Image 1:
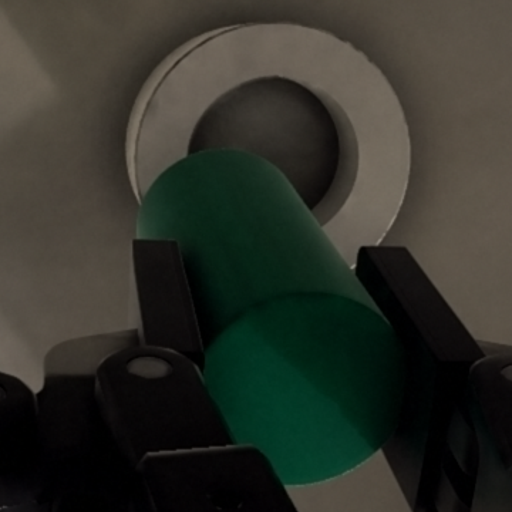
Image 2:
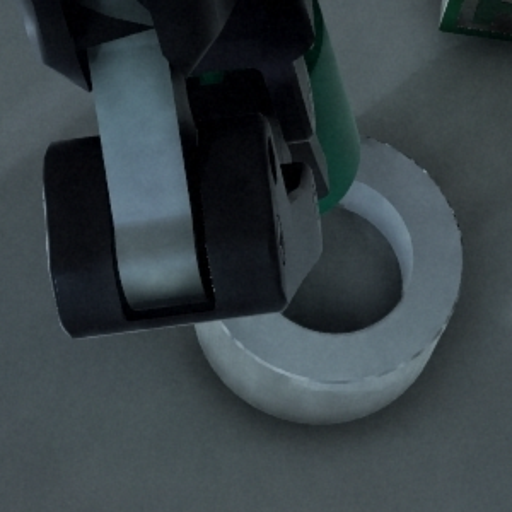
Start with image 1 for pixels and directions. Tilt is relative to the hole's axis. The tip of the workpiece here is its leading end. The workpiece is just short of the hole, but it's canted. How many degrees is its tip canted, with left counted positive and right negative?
+2.0°
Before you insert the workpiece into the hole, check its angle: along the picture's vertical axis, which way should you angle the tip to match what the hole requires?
Down
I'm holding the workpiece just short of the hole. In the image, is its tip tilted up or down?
Up
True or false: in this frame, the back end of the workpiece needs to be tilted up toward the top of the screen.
True
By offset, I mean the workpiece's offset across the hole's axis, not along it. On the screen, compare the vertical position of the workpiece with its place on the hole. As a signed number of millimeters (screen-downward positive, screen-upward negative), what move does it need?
-9.2 mm
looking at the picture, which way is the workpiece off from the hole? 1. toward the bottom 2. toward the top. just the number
1
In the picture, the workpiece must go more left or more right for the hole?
More right
